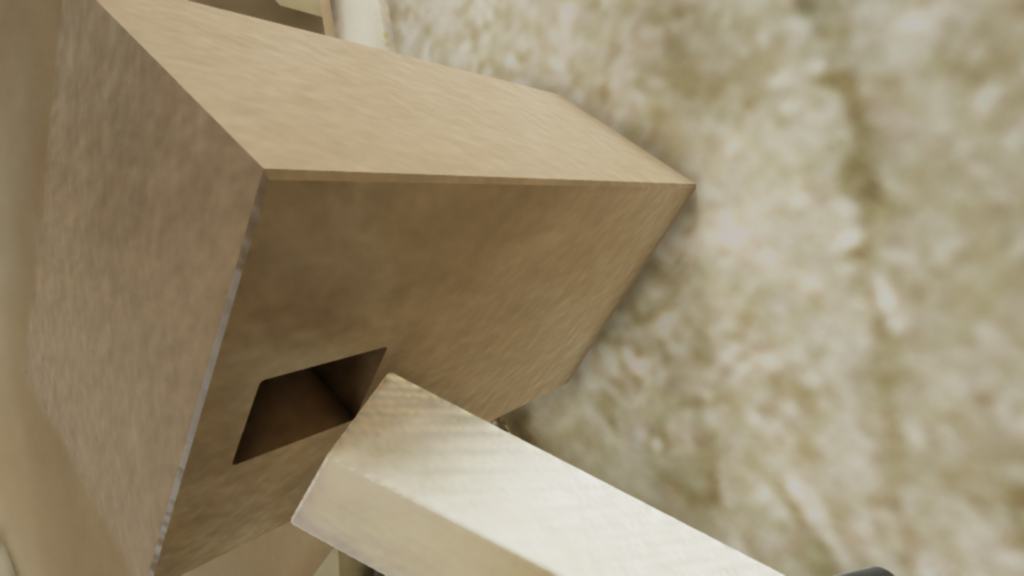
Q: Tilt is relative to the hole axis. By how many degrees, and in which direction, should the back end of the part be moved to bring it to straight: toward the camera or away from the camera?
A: 18°, toward the camera

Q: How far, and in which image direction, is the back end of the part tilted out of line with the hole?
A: 21° to the right

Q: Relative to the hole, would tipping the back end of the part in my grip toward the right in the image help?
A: No
